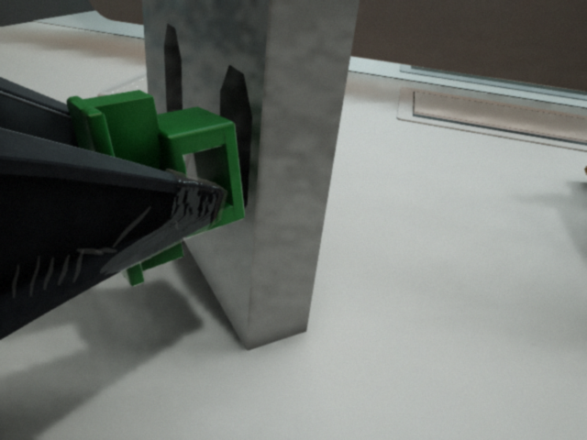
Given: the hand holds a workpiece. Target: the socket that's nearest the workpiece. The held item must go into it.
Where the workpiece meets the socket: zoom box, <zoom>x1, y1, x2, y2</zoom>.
<zoom>50, 20, 360, 330</zoom>
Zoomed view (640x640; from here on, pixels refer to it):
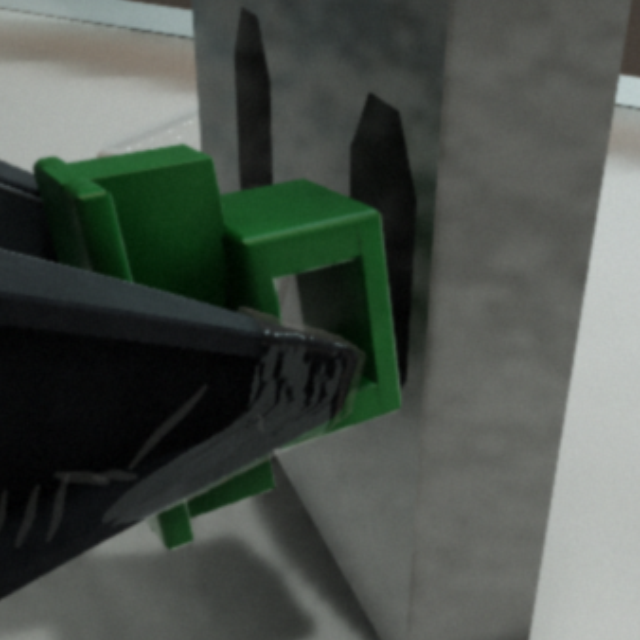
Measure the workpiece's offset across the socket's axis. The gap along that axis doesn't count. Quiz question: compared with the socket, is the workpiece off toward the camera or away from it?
Toward it
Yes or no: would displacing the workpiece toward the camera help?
No
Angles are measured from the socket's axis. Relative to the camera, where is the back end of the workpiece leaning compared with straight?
Toward the camera
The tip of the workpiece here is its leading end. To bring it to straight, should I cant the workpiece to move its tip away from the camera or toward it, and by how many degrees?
Tip toward the camera, 4°
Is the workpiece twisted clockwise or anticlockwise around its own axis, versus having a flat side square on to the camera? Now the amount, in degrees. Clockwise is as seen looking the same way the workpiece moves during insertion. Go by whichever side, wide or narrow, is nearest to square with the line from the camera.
22 degrees clockwise
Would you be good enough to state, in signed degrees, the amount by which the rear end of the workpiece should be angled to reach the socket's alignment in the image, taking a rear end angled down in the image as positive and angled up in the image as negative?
-7°
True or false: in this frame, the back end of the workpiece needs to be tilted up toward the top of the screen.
True
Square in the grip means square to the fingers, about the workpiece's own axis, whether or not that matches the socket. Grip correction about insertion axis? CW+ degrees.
+8°
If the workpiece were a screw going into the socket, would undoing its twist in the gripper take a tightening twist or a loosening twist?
It would take a tightening twist of 8 degrees.
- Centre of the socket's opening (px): (378, 262)
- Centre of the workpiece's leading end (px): (356, 292)
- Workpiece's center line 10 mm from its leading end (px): (288, 310)
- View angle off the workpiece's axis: 67 degrees
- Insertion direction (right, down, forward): [0.87, -0.17, 0.45]
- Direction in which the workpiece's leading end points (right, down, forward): [0.82, -0.30, 0.49]
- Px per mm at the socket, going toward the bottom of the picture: 7.0
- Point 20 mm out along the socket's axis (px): (239, 277)
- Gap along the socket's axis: 6 mm
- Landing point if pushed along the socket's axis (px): (400, 287)
